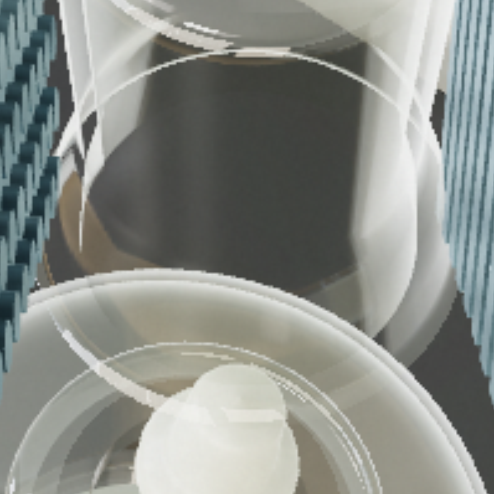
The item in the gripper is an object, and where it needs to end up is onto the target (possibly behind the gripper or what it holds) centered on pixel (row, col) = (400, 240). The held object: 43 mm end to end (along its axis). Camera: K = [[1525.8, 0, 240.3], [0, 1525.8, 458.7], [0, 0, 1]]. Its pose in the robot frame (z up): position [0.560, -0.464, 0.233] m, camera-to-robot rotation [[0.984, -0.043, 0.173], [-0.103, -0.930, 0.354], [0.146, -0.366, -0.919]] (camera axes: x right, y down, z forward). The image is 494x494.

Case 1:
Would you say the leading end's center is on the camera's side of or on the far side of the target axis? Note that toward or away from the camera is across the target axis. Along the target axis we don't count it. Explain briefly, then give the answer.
Leading end at (248, 232), target at (240, 400)
Gap along the axis ≈ 33.1 mm
Pushed straight on, it lands at (198, 398)
Its miss has a component of 10.8 px towards the camera
Scale that way ≈ 9.03 px/mm
Offset = 10.8 / 9.03 = 1.2 mm
Answer: camera's side
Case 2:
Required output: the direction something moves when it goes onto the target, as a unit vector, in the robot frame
[0.00, 0.00, -1.00]
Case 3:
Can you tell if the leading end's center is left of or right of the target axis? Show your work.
Leading end at (248, 232), target at (240, 400)
Gap along the axis ≈ 33.1 mm
Pushed straight on, it lands at (198, 398)
Its miss has a component of 40.1 px left
Scale that way ≈ 9.96 px/mm
Offset = 40.1 / 9.96 = 4.0 mm
Answer: left
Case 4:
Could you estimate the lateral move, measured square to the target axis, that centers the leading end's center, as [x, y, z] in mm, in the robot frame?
[4.2, -0.4, 0.0]
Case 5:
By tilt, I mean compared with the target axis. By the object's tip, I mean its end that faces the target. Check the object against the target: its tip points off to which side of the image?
Right
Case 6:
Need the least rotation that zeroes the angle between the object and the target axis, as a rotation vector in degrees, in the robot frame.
[1, 8, 0]
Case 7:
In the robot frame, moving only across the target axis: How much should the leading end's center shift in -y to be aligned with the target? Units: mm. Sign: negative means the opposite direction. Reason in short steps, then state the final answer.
Move right ≈ 4.0 mm, along [0.92, -0.38, 0.00]
Move away from the camera ≈ 1.2 mm, along [0.38, 0.92, 0.00]
y: 4.0 × -0.38 + 1.2 × 0.92 = -0.4 mm
Answer: +0.4
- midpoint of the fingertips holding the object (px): (253, 74)
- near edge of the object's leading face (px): (185, 423)
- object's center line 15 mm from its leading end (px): (251, 125)
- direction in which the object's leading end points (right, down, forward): [-0.01, 0.37, 0.93]
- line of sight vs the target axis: 25 deg
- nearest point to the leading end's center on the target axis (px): (300, 236)
